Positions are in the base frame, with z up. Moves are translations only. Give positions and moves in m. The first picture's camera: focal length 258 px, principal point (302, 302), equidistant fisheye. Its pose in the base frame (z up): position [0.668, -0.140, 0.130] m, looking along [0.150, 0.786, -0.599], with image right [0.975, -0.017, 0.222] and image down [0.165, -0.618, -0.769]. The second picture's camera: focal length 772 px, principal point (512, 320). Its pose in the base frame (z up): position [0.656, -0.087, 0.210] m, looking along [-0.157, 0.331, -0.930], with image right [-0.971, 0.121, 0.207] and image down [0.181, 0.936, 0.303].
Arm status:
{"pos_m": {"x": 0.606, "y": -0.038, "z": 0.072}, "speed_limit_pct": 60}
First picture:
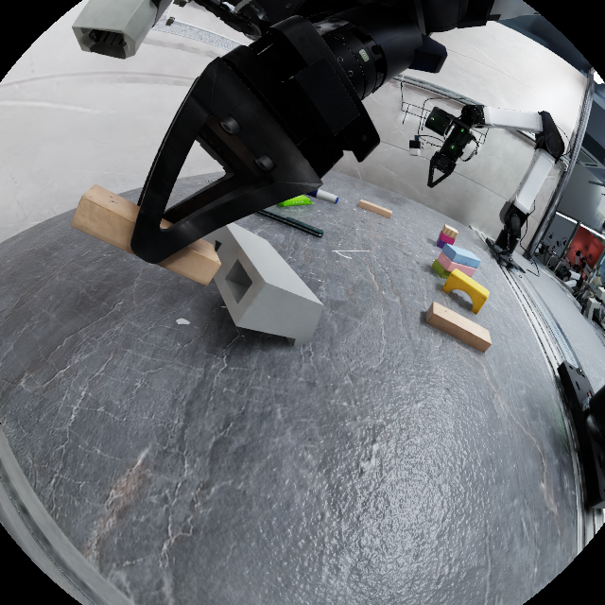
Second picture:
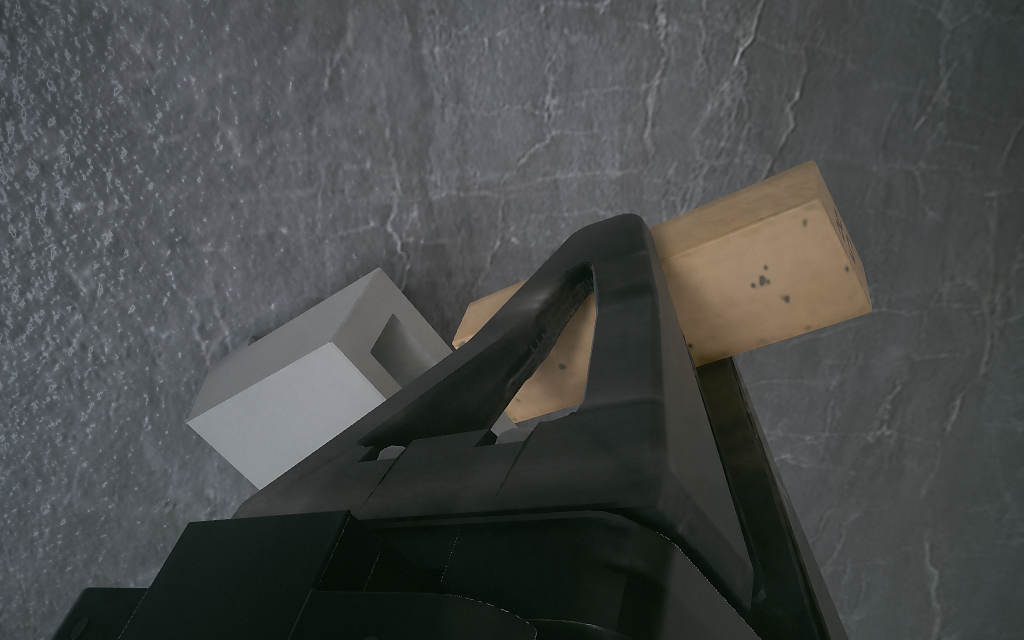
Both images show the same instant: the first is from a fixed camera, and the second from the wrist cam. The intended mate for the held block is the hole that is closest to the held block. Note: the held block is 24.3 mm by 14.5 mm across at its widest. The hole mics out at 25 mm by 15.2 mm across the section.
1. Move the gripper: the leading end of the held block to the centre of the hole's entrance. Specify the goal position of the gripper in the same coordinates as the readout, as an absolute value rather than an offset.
{"x": 0.622, "y": -0.036, "z": 0.063}

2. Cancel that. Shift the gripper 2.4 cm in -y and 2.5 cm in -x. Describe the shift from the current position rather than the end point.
{"x": -0.025, "y": -0.024, "z": 0.000}
